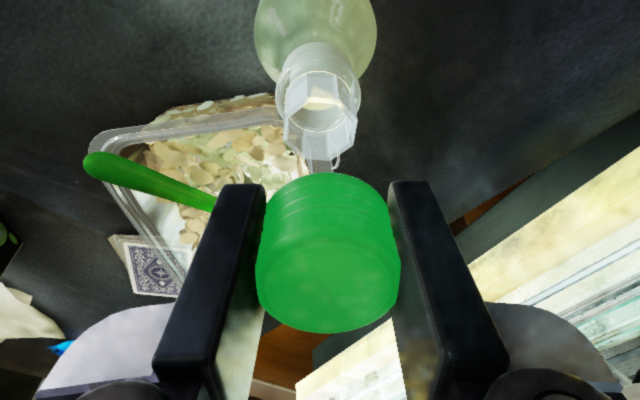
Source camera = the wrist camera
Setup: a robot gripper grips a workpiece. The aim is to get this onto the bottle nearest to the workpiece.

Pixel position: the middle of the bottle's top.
(319, 130)
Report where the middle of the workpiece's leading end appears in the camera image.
(325, 222)
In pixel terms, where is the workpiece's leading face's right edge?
(387, 219)
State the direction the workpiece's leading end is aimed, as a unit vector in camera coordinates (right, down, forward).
[-0.01, -0.57, 0.82]
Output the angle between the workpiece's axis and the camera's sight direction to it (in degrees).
38
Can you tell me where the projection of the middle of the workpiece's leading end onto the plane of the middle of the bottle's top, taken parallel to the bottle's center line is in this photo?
(321, 136)
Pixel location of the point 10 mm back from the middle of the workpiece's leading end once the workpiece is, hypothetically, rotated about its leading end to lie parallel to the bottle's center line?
(327, 262)
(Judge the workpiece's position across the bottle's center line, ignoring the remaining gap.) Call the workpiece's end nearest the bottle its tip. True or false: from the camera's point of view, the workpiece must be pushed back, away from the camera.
False
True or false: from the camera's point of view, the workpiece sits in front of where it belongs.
False
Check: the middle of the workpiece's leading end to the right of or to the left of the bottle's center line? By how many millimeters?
0.4 mm right
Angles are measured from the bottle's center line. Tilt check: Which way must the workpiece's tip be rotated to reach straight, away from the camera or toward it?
The tip must be rotated 9° toward the camera.
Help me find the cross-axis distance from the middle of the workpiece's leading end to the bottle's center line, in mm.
1.7
